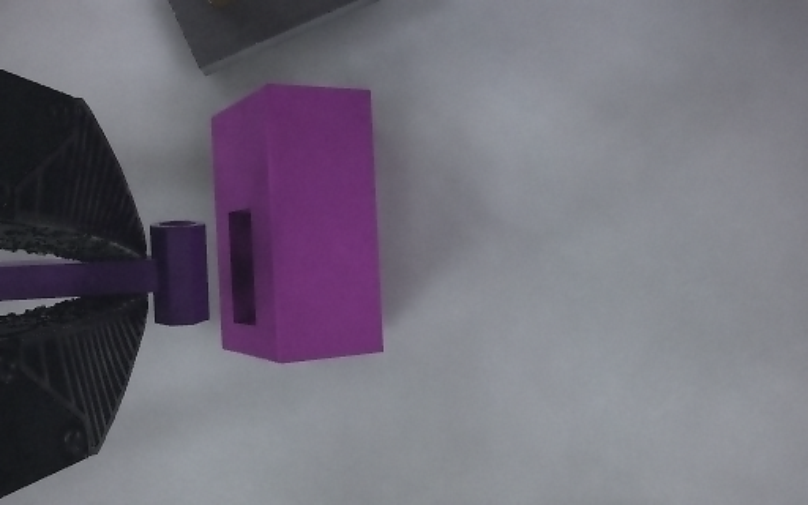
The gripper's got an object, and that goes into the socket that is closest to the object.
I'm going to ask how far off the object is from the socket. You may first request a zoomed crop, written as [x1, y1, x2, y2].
[0, 90, 350, 440]
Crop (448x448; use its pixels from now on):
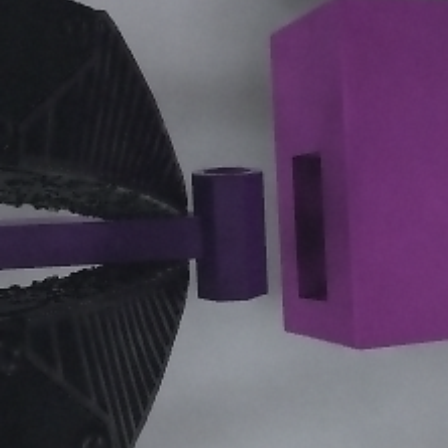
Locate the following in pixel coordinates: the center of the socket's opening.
[309, 226]
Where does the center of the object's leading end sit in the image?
[265, 231]
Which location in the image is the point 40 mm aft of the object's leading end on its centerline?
[41, 242]
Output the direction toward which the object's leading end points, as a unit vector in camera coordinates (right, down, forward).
[0.96, -0.04, 0.26]
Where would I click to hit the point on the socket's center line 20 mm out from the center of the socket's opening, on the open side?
[206, 232]
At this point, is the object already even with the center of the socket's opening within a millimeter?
no
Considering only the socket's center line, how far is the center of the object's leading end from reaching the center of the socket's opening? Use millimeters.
8.5 mm
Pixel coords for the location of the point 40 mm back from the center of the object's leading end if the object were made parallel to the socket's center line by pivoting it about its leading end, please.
[39, 243]
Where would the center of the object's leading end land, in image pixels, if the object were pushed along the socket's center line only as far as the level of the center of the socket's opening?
[307, 228]
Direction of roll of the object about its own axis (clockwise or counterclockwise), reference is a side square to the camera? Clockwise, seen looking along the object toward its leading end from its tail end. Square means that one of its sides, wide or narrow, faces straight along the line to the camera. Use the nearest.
clockwise
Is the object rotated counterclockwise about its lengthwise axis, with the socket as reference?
no
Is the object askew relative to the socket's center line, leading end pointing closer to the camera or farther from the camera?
closer
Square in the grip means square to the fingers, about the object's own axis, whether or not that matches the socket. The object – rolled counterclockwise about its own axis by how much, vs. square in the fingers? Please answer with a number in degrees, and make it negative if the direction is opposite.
-11
